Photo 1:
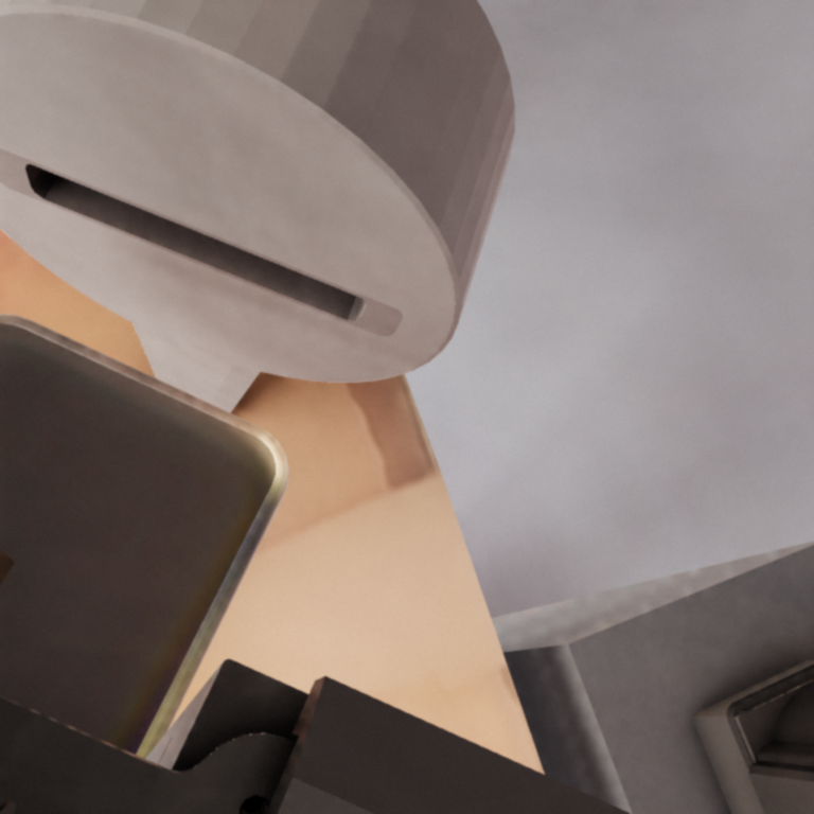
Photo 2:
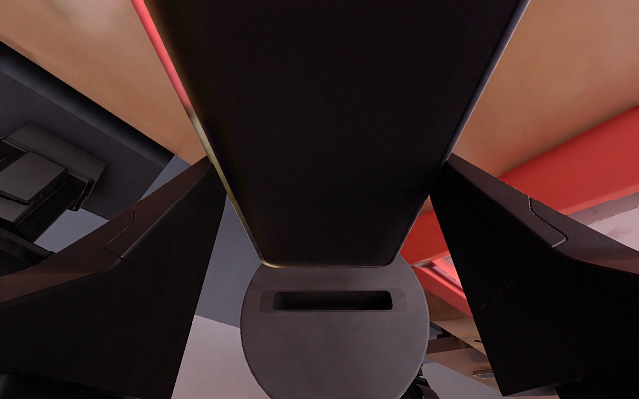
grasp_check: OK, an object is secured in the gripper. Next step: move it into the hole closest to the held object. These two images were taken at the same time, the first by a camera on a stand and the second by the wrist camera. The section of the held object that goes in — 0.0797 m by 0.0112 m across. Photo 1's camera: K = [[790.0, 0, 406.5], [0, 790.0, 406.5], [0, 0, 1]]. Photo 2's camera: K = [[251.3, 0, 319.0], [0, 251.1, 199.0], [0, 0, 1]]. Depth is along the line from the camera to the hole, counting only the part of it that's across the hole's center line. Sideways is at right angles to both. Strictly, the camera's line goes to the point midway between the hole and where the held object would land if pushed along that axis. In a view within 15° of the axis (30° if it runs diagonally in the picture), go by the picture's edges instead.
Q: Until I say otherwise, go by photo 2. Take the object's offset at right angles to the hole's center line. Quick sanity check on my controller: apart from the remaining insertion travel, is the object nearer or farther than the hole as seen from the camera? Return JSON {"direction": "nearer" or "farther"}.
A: {"direction": "farther"}

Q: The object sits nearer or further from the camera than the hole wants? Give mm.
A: Further, 11.4 mm.

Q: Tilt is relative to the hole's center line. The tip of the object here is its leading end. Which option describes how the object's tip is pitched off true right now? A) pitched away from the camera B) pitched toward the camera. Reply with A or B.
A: A

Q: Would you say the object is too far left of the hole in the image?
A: No

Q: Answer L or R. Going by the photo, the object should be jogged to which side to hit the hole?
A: L

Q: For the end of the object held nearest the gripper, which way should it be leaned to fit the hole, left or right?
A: left

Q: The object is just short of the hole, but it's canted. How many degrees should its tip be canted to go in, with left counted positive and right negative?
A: -4°

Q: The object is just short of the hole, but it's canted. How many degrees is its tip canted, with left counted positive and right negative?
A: +4°
